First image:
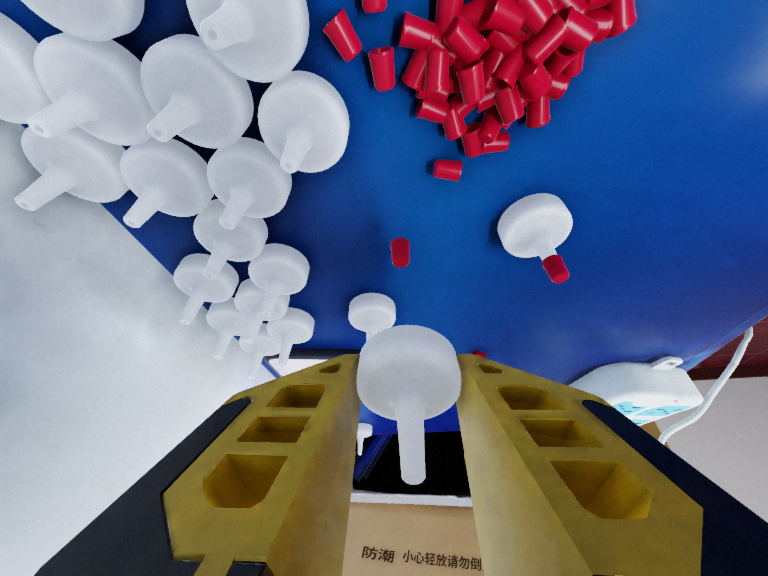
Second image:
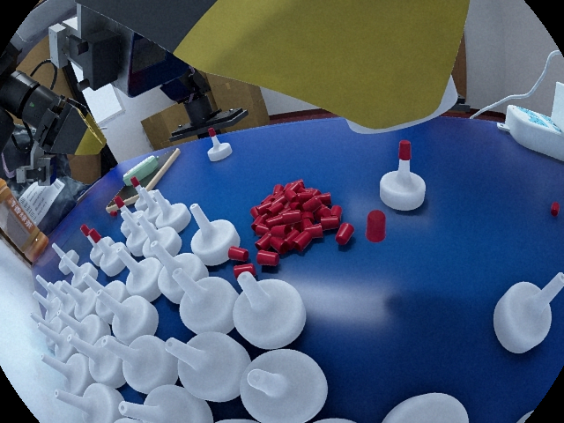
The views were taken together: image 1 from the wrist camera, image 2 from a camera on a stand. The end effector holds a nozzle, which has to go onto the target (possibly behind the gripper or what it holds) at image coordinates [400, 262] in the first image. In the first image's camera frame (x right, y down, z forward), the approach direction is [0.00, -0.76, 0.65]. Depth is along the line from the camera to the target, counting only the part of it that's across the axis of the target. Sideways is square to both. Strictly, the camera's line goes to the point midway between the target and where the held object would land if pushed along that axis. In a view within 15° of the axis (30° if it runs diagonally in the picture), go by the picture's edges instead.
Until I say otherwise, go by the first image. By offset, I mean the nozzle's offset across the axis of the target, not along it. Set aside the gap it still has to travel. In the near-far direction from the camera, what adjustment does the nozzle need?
Move it nearer the camera.
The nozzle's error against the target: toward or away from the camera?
Away
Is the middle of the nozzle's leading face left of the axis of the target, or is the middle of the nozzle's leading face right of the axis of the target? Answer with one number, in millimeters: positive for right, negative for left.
0.1
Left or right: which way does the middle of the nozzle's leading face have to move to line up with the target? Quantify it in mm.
0.1 mm left
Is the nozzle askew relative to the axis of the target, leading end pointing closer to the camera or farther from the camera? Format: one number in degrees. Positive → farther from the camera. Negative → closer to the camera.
18
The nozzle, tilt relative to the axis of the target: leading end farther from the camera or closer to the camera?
farther
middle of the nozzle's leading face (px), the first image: [407, 362]
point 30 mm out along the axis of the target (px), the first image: [404, 326]
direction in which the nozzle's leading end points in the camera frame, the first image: [0.03, -0.51, 0.86]
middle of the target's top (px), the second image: [376, 214]
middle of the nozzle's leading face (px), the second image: [402, 107]
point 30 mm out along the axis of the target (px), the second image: [376, 137]
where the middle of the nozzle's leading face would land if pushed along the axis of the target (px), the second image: [397, 216]
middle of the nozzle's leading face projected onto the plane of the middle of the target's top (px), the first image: [401, 276]
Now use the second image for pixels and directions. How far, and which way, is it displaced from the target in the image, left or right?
7.9 mm right
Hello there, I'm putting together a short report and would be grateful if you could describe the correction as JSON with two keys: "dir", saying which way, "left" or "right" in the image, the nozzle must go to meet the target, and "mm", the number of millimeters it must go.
{"dir": "left", "mm": 7.9}
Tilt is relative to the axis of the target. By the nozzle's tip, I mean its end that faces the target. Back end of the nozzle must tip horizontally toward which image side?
Right
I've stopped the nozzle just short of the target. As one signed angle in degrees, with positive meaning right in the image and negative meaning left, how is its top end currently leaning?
-18°
